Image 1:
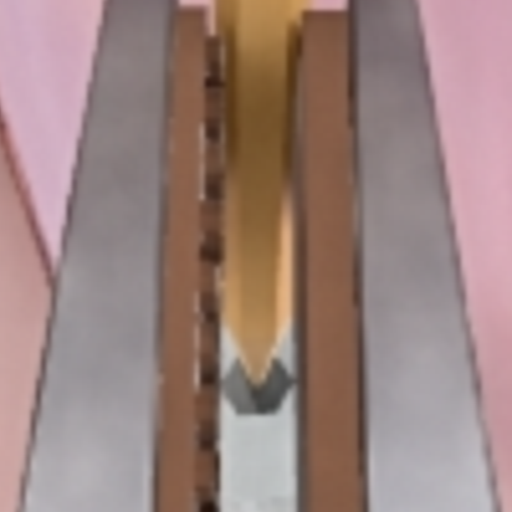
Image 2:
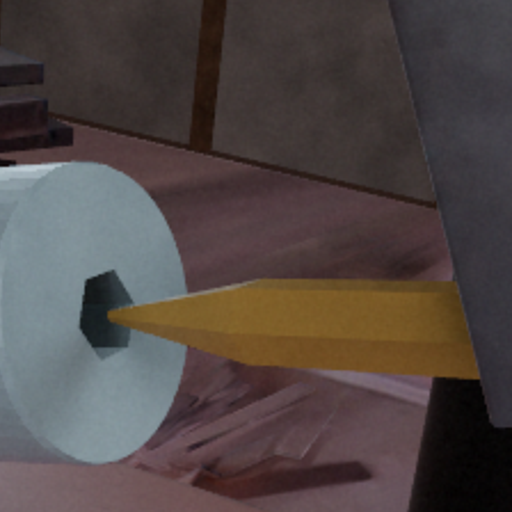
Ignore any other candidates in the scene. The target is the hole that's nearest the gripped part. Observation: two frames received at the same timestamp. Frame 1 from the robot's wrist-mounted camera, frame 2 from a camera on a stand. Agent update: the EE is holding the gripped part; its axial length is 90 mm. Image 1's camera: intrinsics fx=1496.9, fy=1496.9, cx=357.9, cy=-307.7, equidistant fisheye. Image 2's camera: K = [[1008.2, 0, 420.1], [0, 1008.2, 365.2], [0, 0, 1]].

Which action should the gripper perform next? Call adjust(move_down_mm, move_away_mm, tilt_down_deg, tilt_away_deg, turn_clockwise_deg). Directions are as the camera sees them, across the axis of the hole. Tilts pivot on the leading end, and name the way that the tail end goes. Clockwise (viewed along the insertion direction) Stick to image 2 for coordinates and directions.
adjust(-0.1, 0.0, -2, 9, 0)
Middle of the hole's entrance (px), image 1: [256, 384]
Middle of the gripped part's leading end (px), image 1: [256, 382]
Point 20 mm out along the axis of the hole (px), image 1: [219, 283]
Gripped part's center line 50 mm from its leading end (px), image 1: [260, 57]
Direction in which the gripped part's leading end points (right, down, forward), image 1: [-0.06, 0.80, 0.60]
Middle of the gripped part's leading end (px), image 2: [111, 315]
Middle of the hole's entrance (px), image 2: [107, 314]
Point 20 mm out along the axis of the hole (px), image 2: [341, 311]
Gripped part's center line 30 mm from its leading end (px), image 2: [456, 329]
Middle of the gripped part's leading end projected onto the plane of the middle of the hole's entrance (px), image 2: [107, 315]
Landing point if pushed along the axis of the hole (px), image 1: [257, 384]

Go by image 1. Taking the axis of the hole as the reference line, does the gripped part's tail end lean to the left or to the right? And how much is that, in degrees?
Right, 9°

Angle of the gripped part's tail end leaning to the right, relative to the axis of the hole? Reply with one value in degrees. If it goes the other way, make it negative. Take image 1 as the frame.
+9
